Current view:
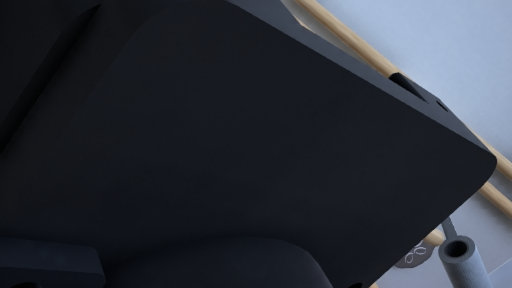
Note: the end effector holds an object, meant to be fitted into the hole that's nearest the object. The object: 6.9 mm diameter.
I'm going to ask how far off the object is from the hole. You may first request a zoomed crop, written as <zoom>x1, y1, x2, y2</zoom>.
<zoom>410, 188, 510, 288</zoom>
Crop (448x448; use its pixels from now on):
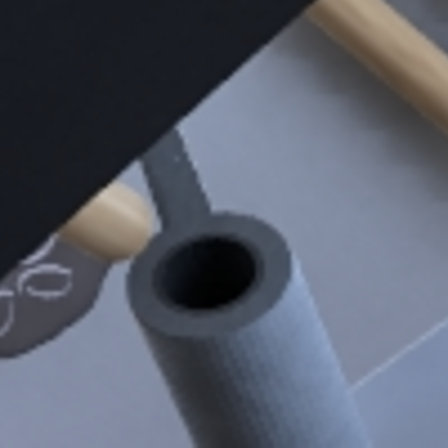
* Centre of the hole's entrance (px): (208, 273)
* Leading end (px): (124, 230)
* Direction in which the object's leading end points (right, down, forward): [0.74, 0.43, 0.52]
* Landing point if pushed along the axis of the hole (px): (138, 261)
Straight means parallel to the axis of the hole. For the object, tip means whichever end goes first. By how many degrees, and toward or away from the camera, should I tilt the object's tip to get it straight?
13 degrees, toward the camera.
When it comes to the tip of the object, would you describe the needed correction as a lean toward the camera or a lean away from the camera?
Toward
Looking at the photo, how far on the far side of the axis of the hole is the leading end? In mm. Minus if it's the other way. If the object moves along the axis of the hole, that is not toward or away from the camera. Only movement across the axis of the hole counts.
4.3
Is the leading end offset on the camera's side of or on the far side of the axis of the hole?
Far side
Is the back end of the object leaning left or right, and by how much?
Left, 22°
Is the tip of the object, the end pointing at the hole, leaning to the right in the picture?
Yes
